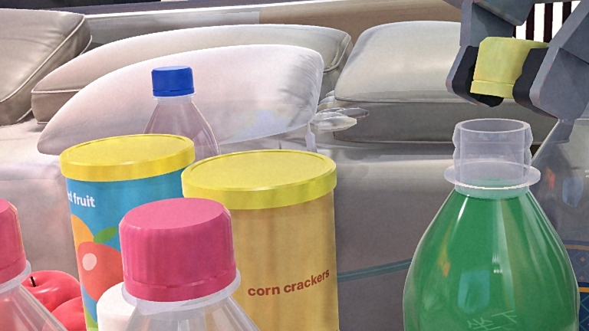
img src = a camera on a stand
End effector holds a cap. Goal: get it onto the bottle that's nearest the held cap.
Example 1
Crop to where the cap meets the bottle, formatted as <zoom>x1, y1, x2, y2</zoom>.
<zoom>349, 0, 589, 240</zoom>
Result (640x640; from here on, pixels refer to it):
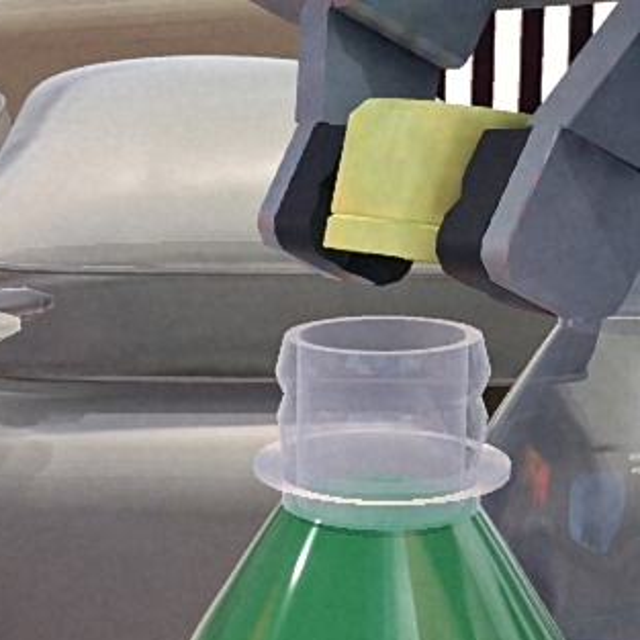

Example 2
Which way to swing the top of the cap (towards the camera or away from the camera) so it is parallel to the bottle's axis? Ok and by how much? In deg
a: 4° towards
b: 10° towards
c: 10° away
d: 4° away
b

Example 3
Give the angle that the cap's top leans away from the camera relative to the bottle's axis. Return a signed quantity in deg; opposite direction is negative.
10

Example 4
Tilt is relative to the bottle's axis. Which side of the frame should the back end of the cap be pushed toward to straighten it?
Left

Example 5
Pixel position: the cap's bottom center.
(444, 264)

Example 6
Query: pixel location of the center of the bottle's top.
(382, 334)

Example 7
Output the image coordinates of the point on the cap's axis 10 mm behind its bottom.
(459, 187)

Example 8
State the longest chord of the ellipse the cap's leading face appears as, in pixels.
248

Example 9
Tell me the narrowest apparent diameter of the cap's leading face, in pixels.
3

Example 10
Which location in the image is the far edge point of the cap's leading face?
(439, 264)

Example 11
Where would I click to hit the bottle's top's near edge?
(380, 354)

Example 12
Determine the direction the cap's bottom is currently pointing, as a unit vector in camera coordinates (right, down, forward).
[-0.15, 0.98, 0.13]

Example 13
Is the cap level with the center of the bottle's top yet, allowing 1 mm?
no

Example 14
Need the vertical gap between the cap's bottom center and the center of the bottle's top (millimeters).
9

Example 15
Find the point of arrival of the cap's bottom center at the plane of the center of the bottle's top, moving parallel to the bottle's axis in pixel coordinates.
(442, 332)
